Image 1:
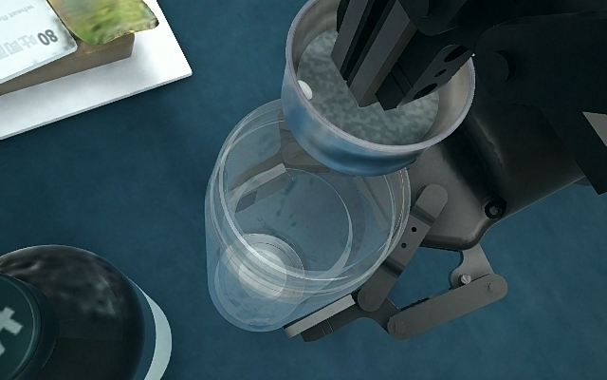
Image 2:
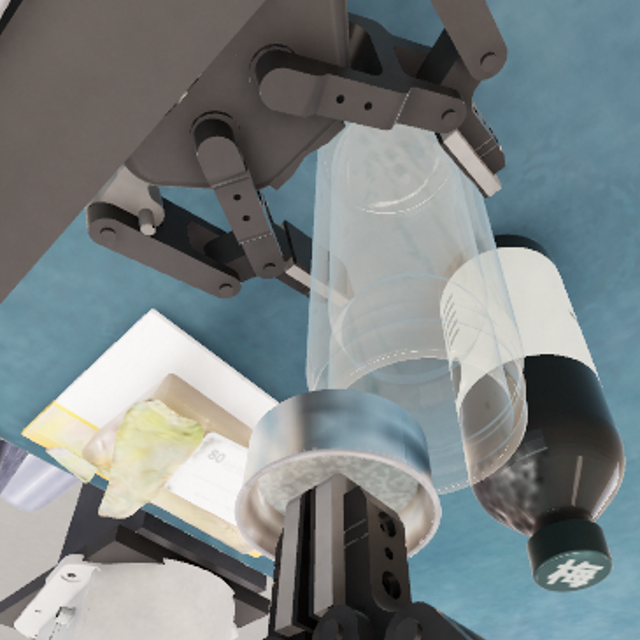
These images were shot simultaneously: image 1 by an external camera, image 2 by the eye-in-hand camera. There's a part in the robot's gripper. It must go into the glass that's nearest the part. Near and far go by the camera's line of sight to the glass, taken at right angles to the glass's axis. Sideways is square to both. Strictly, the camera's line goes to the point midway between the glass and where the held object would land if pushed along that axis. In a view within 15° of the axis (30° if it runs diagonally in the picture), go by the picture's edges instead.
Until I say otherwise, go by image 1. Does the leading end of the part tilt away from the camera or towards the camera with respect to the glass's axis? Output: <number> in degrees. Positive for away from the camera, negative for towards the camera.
0
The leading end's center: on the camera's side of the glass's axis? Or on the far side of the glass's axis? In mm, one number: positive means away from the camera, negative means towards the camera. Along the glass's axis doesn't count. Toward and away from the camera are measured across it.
24.0
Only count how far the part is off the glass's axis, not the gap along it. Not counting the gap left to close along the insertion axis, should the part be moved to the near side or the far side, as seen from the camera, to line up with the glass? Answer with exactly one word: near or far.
near
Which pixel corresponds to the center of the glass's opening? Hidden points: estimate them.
(316, 182)
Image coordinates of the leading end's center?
(359, 102)
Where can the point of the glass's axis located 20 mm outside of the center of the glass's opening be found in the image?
(331, 157)
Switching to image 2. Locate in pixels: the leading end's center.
(339, 454)
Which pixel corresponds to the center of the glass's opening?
(420, 433)
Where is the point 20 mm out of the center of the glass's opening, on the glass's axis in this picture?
(426, 487)
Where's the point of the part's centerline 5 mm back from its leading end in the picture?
(338, 469)
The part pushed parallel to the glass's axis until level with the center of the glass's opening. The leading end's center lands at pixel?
(339, 420)
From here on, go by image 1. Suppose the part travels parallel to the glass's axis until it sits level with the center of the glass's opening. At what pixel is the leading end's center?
(348, 122)
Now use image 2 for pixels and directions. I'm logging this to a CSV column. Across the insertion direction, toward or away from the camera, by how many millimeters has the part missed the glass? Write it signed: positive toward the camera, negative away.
7.1
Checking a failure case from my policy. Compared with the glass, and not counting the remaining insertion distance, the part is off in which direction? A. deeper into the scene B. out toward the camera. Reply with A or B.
B
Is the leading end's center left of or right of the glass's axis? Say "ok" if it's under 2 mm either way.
left
